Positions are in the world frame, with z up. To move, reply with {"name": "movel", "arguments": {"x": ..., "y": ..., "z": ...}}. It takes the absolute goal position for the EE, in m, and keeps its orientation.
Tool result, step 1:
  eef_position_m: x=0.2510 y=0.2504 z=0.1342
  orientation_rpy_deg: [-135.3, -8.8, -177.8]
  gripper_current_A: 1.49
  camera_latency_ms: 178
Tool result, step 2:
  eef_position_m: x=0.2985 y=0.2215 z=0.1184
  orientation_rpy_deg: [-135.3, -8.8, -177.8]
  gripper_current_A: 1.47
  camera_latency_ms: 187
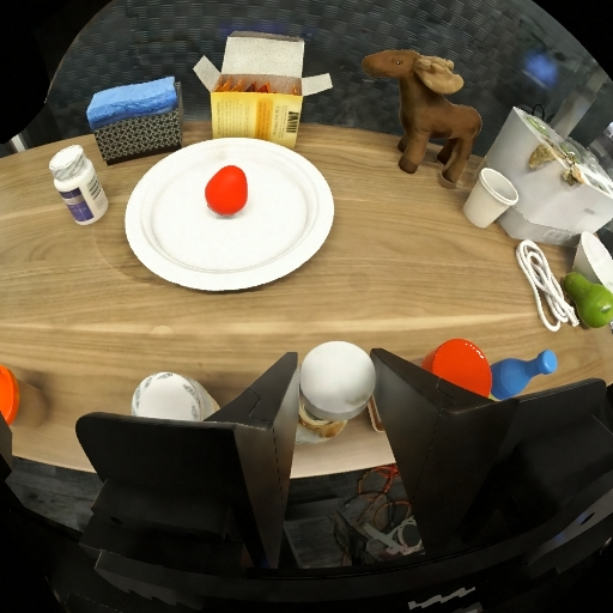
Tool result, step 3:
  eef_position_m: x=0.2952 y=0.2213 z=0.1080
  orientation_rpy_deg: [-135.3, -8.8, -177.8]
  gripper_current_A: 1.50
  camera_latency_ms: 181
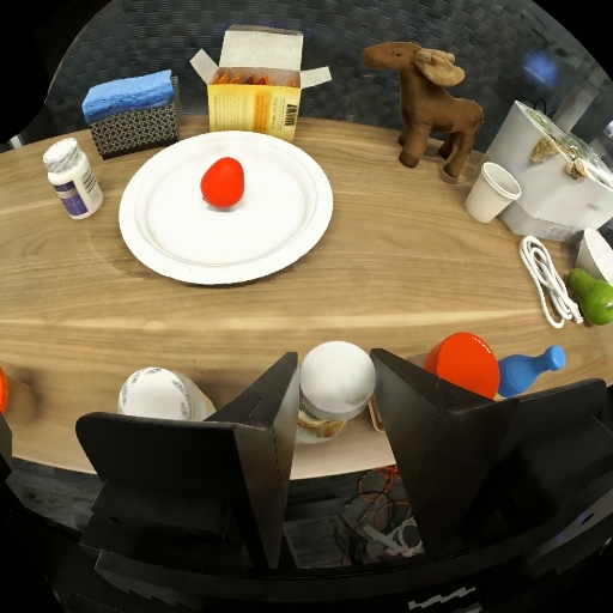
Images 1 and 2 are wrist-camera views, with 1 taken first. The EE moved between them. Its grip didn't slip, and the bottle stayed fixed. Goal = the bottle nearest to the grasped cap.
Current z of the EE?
0.1080

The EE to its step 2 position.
{"name": "movel", "arguments": {"x": 0.2985, "y": 0.2215, "z": 0.1184}}
